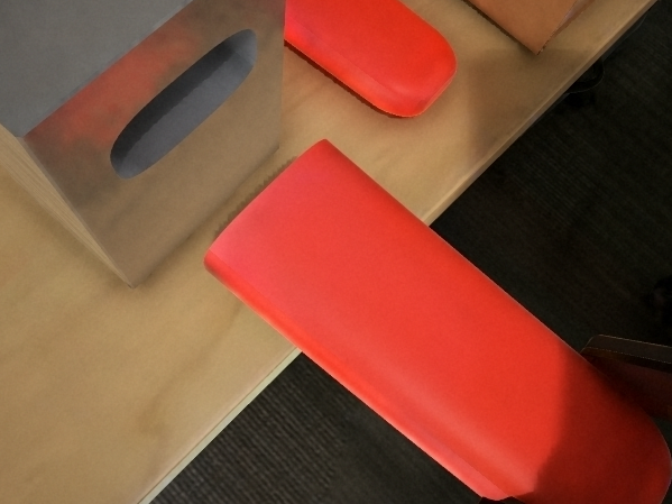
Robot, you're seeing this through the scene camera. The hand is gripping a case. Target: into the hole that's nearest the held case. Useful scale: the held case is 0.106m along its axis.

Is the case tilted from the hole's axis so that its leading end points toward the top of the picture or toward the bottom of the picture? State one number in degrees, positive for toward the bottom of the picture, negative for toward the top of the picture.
0

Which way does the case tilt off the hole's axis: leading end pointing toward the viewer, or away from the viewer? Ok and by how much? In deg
1° away

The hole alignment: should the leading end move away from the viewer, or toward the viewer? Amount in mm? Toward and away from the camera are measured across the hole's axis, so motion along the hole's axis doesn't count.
6.0 mm toward
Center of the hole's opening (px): (189, 103)
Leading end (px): (268, 203)
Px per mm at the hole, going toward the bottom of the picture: 4.3
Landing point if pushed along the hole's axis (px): (181, 130)
